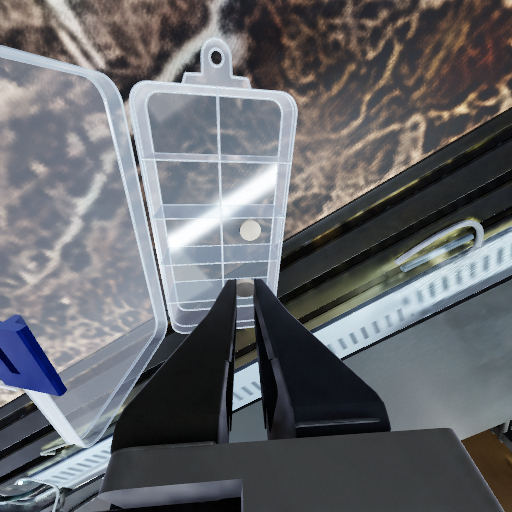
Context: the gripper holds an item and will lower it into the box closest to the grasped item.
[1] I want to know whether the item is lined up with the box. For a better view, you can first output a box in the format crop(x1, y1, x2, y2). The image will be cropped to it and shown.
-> crop(190, 210, 320, 340)
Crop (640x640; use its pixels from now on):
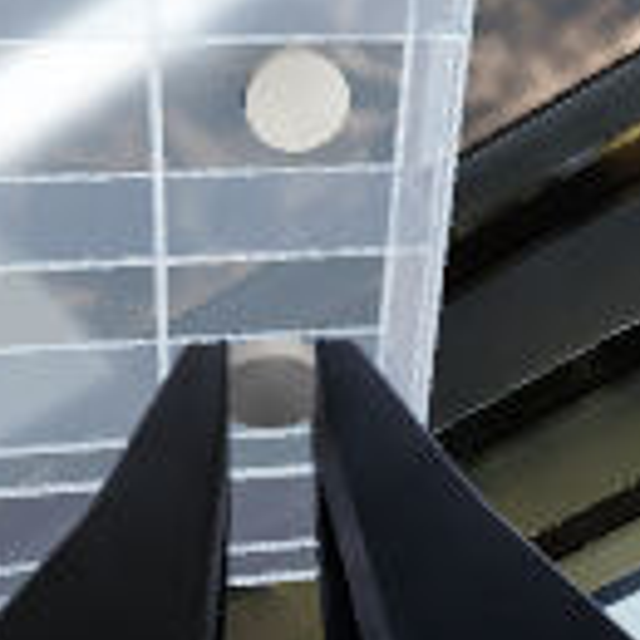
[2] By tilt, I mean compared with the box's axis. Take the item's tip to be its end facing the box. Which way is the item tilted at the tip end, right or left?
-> Right
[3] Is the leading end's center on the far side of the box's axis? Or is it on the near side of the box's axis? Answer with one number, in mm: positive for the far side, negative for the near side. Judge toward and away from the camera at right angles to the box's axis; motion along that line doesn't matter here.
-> -3.1
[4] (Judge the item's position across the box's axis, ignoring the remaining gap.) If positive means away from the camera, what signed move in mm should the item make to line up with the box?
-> +3.1 mm
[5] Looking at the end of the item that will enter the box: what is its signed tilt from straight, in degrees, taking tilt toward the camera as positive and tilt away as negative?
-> 10.9°
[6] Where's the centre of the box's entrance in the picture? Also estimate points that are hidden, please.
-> (301, 346)
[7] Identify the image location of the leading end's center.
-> (270, 366)
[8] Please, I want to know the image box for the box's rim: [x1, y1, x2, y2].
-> [165, 250, 439, 438]
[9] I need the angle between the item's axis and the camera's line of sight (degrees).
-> 49.5
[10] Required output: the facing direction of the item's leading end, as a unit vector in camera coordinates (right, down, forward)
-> [-0.08, -0.67, 0.73]
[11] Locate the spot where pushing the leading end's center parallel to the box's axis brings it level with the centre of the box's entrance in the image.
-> (263, 332)
